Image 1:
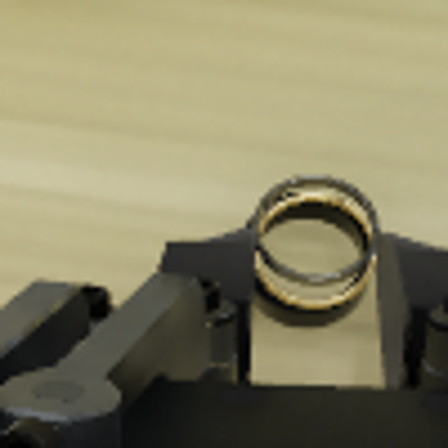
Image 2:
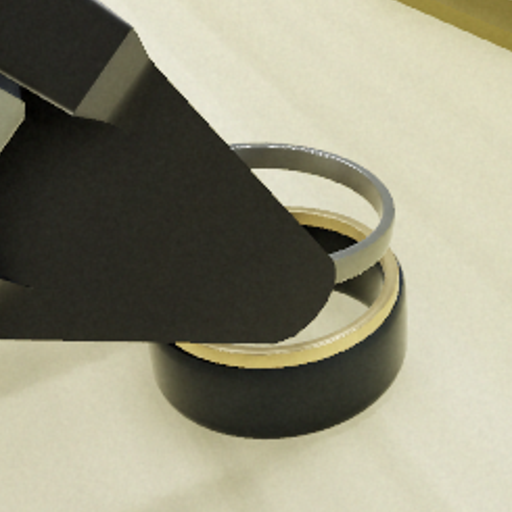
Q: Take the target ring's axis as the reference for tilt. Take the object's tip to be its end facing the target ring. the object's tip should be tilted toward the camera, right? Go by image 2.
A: no
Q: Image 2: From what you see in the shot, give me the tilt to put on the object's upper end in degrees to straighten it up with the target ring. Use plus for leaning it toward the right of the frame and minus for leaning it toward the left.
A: -7°
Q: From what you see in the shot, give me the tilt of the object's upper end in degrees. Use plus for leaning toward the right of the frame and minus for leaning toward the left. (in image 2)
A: 7°
